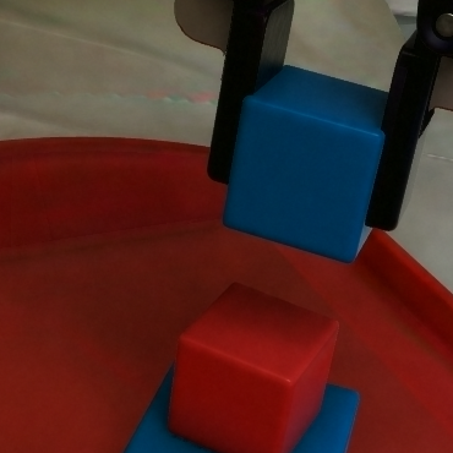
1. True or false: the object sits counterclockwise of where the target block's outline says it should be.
True.
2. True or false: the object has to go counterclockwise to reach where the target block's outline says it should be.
False.
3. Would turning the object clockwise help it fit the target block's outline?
Yes.
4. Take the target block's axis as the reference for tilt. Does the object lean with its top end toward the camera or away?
away
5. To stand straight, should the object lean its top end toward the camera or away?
toward
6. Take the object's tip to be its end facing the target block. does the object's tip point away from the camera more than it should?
no
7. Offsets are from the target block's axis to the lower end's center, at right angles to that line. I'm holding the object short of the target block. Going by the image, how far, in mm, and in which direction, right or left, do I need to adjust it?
4.9 mm, left
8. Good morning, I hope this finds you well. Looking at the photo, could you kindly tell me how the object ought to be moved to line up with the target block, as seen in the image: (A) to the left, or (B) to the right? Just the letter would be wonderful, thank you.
A
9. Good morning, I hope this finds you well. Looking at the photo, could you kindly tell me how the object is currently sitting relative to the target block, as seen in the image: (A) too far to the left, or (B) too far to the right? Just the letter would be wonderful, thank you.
B
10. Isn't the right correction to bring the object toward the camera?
Yes
